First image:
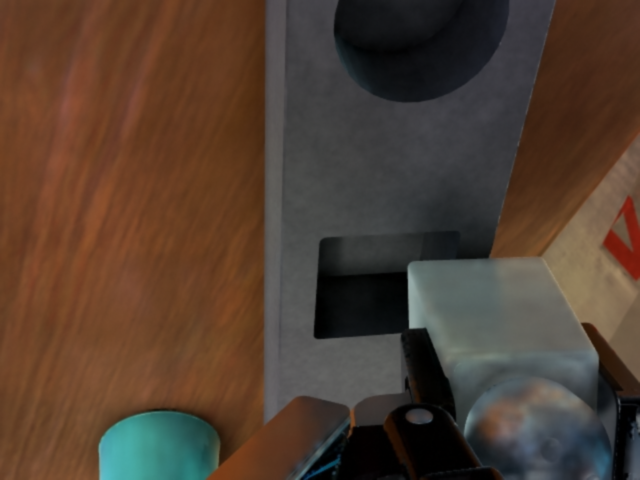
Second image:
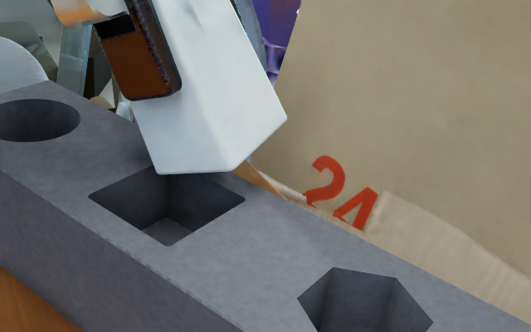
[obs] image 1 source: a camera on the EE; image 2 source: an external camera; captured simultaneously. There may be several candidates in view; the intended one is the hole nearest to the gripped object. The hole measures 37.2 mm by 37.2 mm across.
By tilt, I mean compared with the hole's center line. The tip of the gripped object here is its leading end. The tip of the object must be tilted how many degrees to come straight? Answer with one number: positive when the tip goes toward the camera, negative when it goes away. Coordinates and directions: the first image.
+28°
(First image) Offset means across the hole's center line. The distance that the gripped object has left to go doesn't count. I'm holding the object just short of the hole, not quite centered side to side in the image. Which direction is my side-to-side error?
Rightward.
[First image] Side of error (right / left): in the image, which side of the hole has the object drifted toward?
Right
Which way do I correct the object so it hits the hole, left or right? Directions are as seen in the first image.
left
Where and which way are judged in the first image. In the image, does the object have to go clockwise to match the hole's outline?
Yes.
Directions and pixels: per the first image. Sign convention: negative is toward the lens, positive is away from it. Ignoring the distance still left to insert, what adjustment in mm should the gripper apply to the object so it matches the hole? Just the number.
-11.6
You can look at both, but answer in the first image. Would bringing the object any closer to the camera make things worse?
No
